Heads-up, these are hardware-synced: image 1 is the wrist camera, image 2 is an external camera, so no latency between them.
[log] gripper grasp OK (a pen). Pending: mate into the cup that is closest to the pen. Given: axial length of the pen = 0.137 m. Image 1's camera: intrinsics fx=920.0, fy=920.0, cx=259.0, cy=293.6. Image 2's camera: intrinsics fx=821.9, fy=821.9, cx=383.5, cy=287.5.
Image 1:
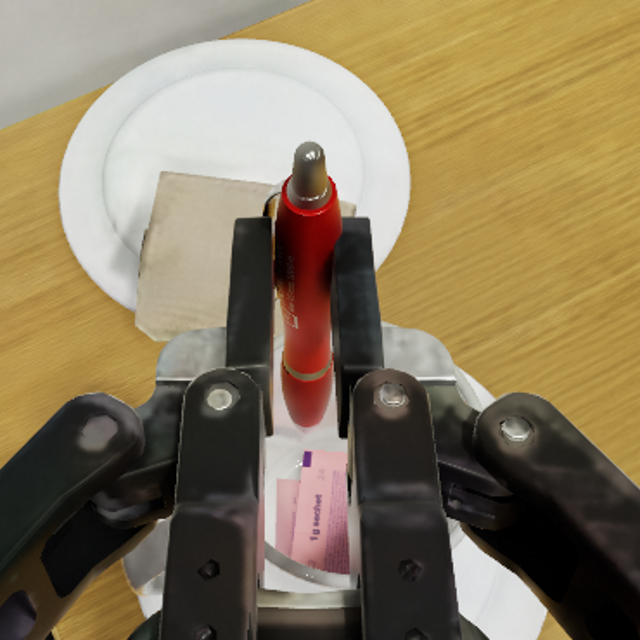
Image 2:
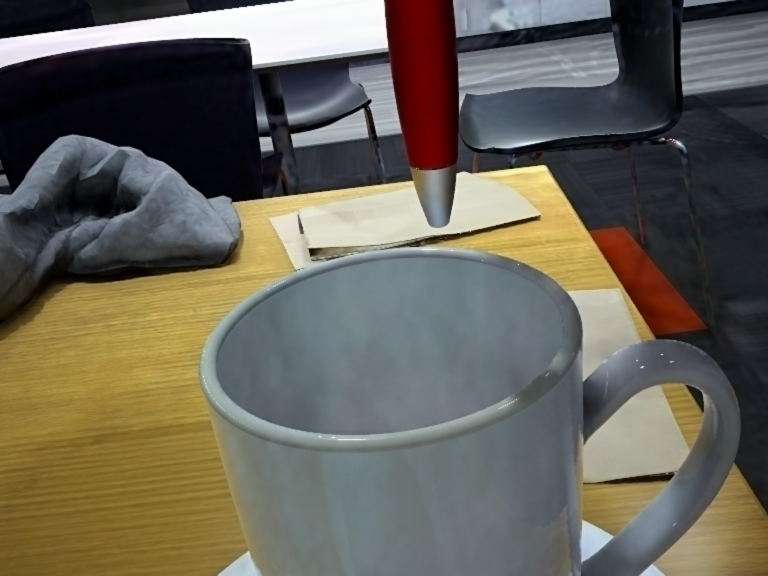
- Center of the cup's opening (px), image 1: [350, 442]
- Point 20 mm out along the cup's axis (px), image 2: [376, 249]

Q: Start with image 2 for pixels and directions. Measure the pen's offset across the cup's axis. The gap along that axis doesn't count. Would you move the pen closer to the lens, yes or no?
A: No

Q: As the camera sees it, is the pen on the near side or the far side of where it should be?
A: the near side
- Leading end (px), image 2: [439, 225]
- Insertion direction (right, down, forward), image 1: [0.03, 0.45, 0.89]
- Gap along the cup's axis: 25.8 mm
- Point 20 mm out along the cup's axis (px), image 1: [354, 421]
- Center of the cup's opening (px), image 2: [386, 326]
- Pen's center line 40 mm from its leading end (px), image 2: [421, 38]
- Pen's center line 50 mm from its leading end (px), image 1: [307, 359]
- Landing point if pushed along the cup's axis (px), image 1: [305, 452]
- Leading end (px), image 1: [306, 427]
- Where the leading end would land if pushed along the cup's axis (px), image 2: [448, 326]

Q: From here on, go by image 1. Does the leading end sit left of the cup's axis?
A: Yes

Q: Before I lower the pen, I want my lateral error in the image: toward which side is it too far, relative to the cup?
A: The left.
